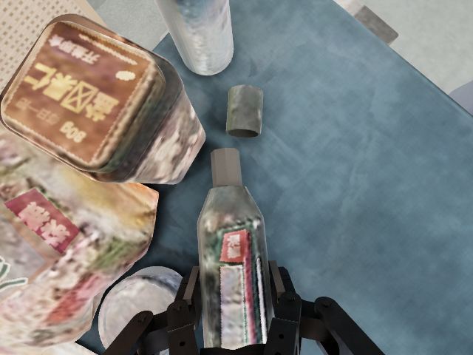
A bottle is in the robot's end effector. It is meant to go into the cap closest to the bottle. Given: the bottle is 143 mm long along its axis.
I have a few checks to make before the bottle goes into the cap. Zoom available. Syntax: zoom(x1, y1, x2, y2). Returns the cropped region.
zoom(170, 90, 330, 250)
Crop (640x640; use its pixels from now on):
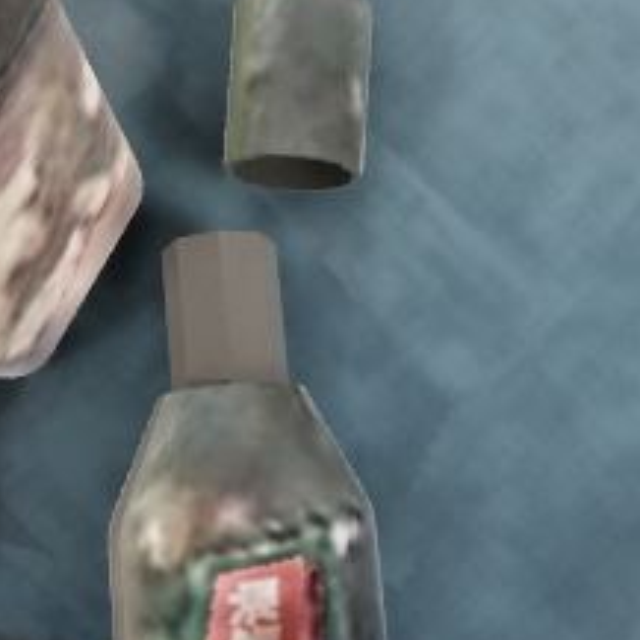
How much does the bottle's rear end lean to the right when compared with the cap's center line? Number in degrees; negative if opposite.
9
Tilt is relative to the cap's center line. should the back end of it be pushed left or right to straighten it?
left
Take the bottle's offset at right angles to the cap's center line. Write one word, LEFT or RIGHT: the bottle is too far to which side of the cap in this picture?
LEFT
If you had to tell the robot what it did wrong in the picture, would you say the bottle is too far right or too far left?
I'd say it's too far left.
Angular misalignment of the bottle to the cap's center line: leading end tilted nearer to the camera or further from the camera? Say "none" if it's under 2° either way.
further
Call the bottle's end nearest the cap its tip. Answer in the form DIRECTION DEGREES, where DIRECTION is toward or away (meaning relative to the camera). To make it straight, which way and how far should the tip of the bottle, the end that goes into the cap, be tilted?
toward 5
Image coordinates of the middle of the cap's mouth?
(292, 174)
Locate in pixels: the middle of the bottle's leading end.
(218, 246)
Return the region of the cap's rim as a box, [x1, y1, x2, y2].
[232, 156, 353, 190]
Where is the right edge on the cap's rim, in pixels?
(353, 179)
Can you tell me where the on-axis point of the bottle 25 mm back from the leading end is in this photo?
(228, 372)
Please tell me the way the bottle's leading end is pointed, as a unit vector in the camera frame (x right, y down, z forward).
[-0.09, -0.98, 0.16]
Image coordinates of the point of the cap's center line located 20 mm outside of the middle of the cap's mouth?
(285, 276)
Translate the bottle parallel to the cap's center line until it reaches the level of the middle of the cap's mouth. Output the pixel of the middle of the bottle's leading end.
(223, 173)
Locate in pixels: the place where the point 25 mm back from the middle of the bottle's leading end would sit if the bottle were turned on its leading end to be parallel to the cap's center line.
(209, 373)
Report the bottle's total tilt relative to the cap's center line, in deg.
10°
